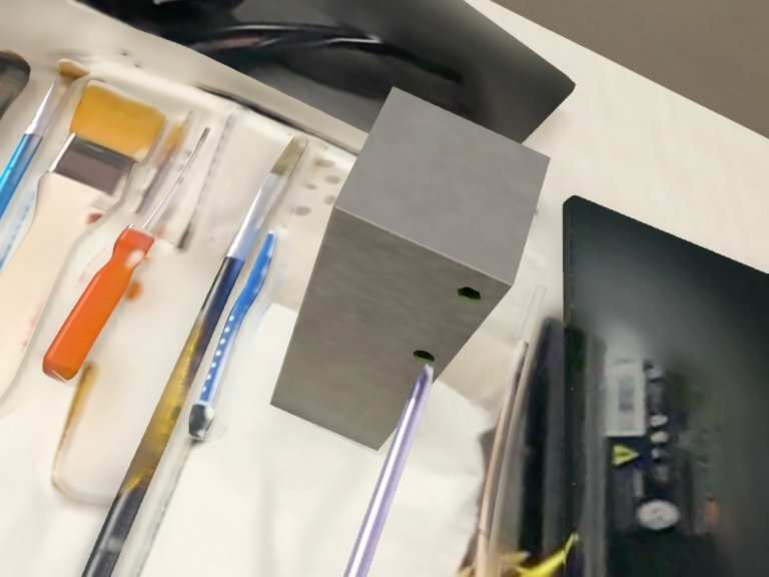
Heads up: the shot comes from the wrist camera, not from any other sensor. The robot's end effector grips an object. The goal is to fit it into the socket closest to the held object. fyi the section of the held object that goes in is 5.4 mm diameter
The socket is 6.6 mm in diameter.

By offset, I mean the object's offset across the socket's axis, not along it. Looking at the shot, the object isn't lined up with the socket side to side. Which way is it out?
Right
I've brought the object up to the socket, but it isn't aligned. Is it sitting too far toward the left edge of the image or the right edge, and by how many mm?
The right edge, 2.5 mm
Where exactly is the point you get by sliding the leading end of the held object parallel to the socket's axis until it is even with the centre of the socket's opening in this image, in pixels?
[433, 353]
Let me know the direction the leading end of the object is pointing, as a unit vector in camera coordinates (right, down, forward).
[0.33, -0.78, 0.53]
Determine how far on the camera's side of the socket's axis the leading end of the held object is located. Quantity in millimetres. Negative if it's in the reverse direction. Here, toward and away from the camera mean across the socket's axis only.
3.7
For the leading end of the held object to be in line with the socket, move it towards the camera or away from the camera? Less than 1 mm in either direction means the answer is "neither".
Away
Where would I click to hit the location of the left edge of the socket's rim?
[413, 352]
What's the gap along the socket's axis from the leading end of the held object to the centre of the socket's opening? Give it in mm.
4.1 mm
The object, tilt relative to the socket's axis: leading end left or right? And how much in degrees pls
1° right
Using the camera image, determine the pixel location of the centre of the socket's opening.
[423, 356]
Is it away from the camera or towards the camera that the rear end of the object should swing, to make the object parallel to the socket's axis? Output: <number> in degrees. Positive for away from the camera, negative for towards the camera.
0
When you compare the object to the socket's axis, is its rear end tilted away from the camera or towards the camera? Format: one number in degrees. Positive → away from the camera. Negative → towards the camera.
0
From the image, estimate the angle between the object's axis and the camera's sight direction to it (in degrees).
62
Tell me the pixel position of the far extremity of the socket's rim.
[422, 361]
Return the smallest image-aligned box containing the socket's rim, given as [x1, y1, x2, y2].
[413, 350, 434, 363]
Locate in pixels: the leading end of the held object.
[429, 365]
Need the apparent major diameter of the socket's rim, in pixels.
23
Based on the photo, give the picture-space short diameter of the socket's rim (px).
11
